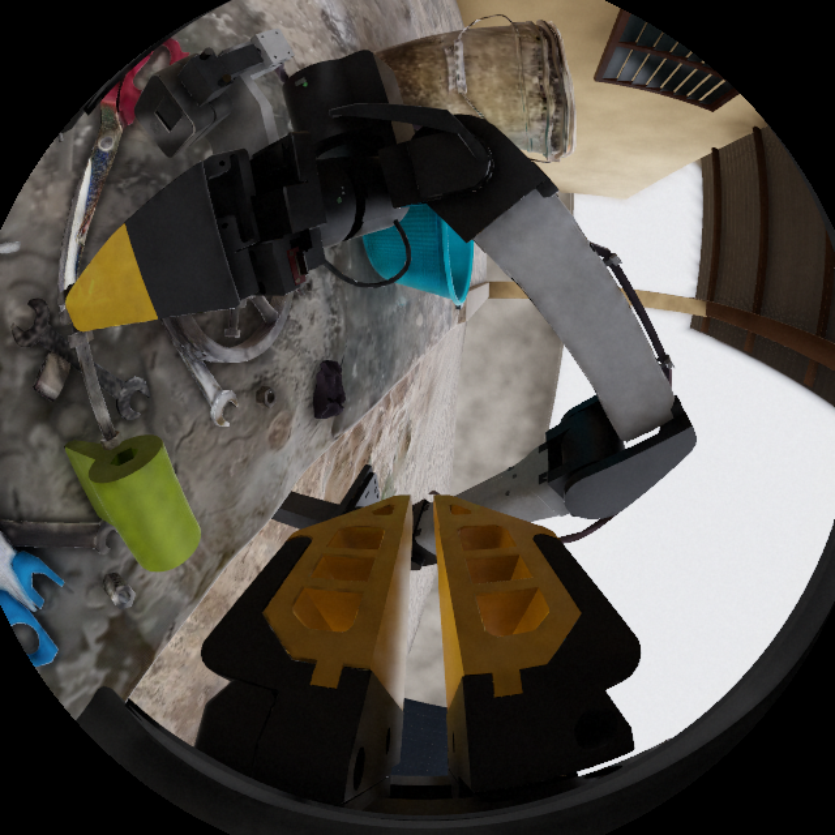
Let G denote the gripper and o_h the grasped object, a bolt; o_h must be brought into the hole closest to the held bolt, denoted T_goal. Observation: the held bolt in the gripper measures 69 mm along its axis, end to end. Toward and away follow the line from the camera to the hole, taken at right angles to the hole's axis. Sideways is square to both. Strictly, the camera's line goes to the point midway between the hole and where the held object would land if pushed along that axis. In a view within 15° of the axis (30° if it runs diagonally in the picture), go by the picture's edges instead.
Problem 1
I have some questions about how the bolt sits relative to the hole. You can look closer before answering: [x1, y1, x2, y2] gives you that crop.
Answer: [40, 340, 200, 500]
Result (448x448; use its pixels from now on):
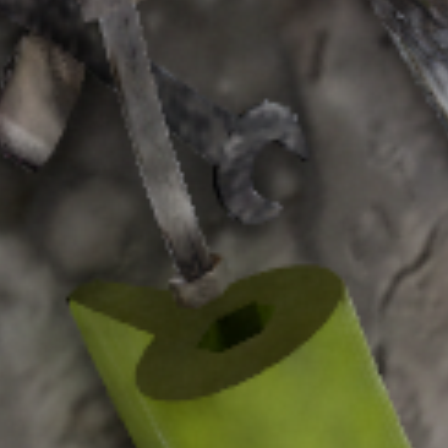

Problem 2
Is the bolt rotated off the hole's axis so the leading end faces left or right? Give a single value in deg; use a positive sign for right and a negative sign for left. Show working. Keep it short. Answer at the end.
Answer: Leading end at (204, 292)
30 mm back along its center line: (140, 106)
If it were straight, that would be at (144, 105)
The difference has a component of 4.1 px left
At about 6.13 px/mm, that's 4.1 / 6.13 = 0.7 mm
Its rear end leans asin(0.7 / 30) = 1° that way, so its leading end points right
Answer: 1
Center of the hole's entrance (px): (236, 326)
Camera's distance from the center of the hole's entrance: 15.6 cm
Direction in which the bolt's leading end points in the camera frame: [0.01, 0.89, 0.45]
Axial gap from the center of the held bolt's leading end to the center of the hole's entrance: 6.1 mm
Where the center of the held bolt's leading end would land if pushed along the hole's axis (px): (218, 327)
